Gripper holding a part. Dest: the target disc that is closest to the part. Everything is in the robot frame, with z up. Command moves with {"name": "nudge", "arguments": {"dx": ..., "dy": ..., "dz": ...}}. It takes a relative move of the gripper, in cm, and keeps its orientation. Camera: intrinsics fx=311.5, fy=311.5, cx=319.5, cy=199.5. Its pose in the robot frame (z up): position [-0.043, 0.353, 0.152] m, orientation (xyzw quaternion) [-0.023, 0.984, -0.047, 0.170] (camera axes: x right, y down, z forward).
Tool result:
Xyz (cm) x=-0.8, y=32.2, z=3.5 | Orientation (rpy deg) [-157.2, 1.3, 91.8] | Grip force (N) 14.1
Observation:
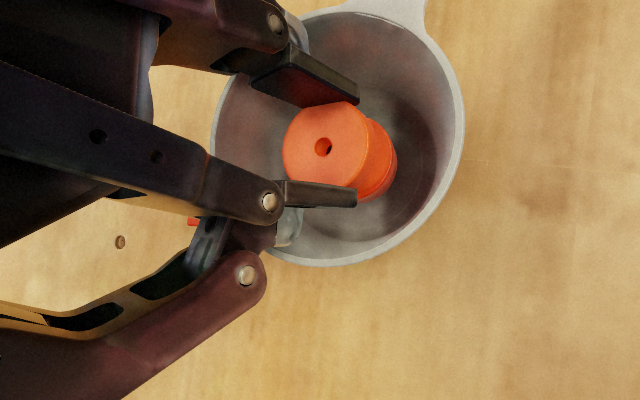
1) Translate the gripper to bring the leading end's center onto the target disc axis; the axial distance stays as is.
{"name": "nudge", "arguments": {"dx": -0.4, "dy": 0.0, "dz": 0.0}}
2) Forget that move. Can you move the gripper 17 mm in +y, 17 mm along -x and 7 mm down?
{"name": "nudge", "arguments": {"dx": -1.7, "dy": 1.7, "dz": -0.7}}
